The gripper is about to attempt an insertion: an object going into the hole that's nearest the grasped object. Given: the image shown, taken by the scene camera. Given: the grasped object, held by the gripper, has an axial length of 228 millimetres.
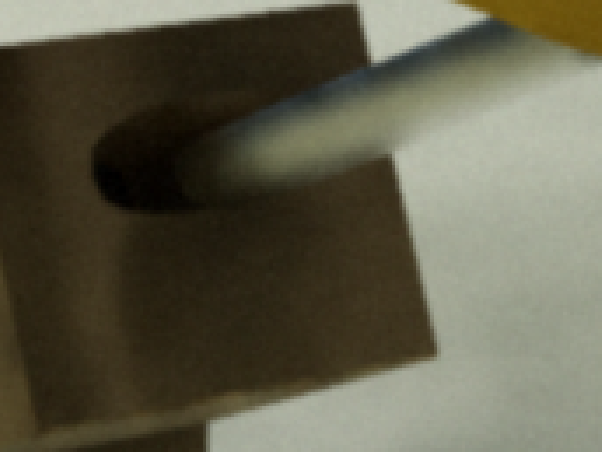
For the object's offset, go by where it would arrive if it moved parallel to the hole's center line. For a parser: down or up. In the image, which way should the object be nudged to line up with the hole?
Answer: up

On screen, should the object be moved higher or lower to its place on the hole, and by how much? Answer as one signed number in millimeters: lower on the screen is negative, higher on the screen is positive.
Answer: +1.8 mm

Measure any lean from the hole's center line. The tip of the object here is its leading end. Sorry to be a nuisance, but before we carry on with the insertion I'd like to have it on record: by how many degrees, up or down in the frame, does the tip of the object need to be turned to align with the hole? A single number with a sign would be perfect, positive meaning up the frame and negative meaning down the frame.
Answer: +2.1°
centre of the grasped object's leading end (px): (224, 174)
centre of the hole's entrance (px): (209, 150)
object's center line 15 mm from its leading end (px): (360, 117)
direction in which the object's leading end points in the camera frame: [-0.61, 0.27, 0.74]
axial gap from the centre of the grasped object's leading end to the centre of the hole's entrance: 1.0 mm
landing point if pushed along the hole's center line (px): (215, 177)
